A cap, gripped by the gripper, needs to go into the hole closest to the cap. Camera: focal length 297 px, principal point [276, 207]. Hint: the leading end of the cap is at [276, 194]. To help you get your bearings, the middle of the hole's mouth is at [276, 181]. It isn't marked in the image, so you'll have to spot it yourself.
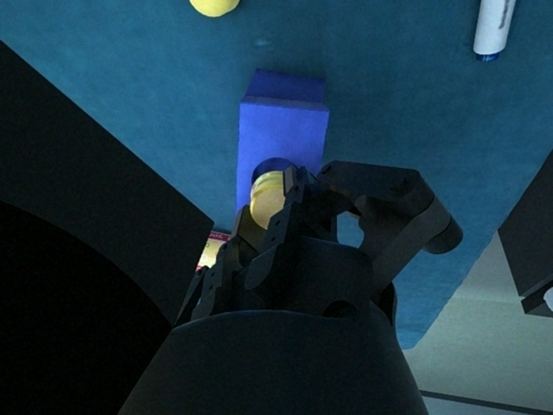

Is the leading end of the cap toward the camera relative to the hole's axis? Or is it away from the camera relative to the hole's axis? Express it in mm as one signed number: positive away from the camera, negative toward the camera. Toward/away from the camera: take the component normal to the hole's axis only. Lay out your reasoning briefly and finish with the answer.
Leading end at [276, 194], hole at [276, 181]
Gap along the axis ≈ 13.8 mm
Pushed straight in, it lands at [276, 186]
Its miss has a component of 4.9 px away from the camera
Scale that way ≈ 1.34 px/mm
Offset = 4.9 / 1.34 = 3.7 mm
So: 3.7
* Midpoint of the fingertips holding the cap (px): [275, 202]
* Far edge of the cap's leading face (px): [276, 216]
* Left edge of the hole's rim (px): [251, 181]
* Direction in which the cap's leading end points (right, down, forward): [0.01, -0.45, 0.89]
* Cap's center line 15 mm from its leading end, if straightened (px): [276, 204]
